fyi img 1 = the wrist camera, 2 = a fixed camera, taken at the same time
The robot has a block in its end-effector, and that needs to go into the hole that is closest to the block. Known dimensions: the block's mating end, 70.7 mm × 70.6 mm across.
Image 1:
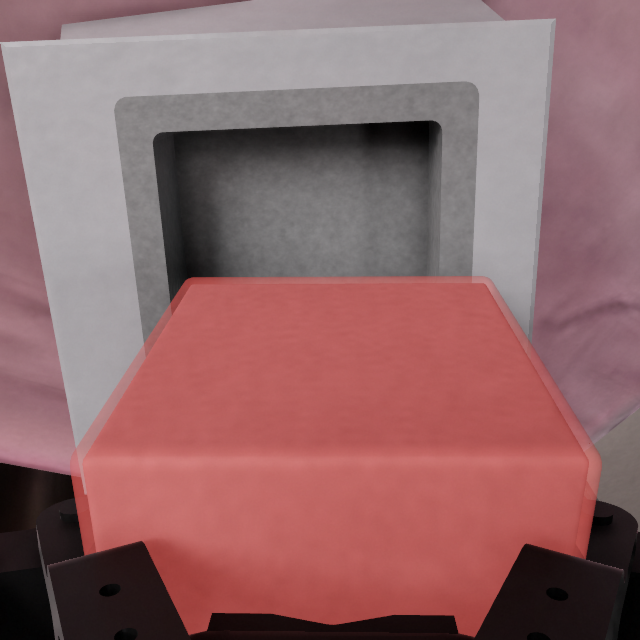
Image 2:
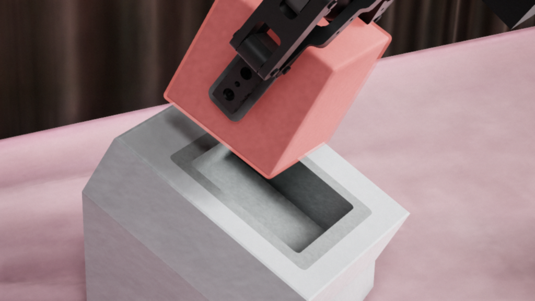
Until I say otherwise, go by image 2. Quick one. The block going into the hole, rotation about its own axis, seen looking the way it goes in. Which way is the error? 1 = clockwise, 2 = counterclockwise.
1
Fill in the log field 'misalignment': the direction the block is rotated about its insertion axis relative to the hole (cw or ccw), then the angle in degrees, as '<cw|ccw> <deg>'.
cw 2
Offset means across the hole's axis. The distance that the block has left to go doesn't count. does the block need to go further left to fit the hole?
no
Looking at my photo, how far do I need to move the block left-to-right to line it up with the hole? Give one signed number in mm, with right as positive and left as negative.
+30.4 mm
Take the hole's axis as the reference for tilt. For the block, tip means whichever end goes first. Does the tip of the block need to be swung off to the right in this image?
No.
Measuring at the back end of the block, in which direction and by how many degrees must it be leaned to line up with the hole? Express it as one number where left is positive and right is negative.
-3°
